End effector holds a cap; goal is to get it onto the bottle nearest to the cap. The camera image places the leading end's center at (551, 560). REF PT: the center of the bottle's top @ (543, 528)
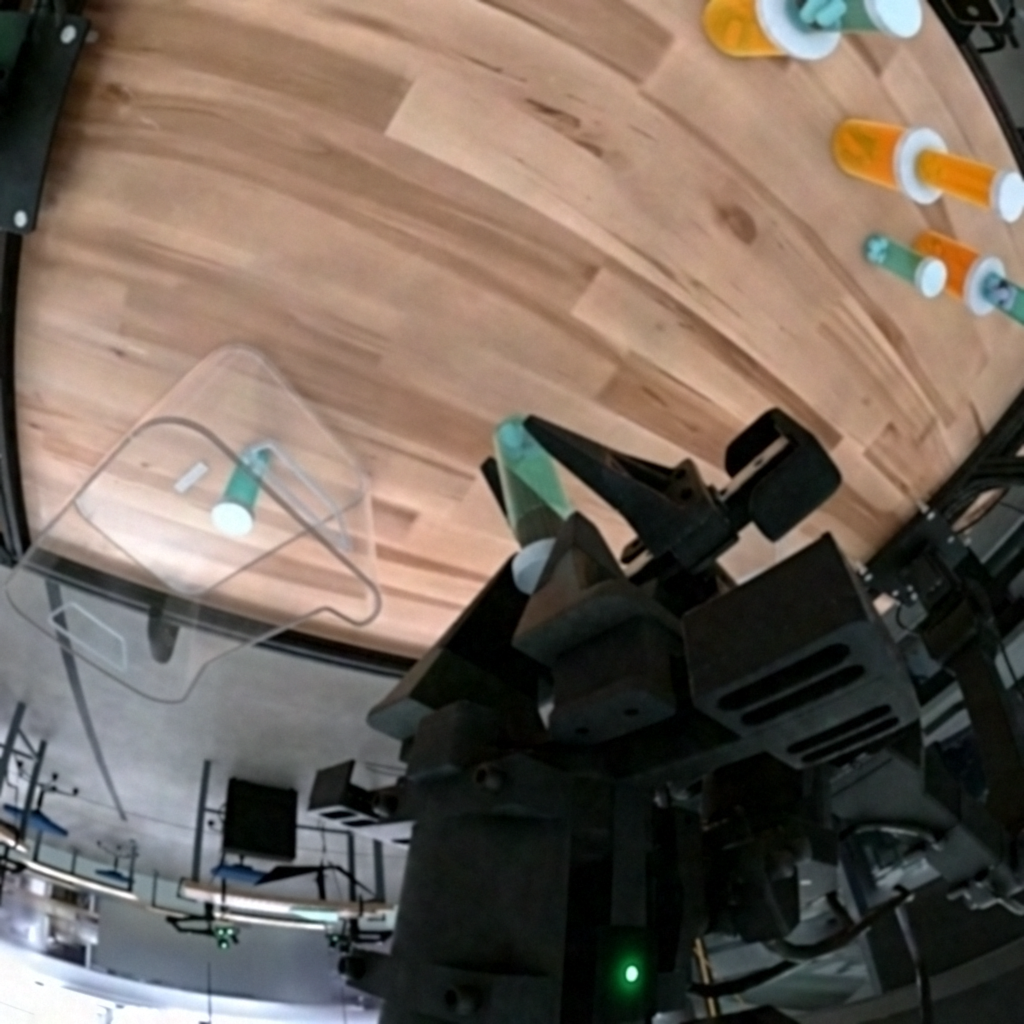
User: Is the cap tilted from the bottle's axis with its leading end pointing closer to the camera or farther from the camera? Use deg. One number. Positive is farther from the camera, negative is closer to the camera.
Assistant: -8
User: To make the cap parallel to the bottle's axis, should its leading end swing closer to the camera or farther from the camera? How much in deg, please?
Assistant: farther, 8°
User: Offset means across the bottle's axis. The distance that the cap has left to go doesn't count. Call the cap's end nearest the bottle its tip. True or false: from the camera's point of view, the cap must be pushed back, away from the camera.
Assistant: False
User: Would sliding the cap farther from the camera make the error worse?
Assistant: Yes
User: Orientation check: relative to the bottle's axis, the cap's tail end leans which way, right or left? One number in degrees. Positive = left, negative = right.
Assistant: 4
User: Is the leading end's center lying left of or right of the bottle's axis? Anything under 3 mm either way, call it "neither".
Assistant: neither
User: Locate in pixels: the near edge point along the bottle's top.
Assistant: (537, 505)
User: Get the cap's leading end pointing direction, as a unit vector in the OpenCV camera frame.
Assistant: [-0.11, -0.77, 0.63]
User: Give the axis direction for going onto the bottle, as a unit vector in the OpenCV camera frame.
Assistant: [-0.14, -0.67, 0.73]
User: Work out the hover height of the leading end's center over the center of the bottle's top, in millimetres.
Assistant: 13.5 mm
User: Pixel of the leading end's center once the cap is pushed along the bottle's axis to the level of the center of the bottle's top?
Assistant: (543, 533)
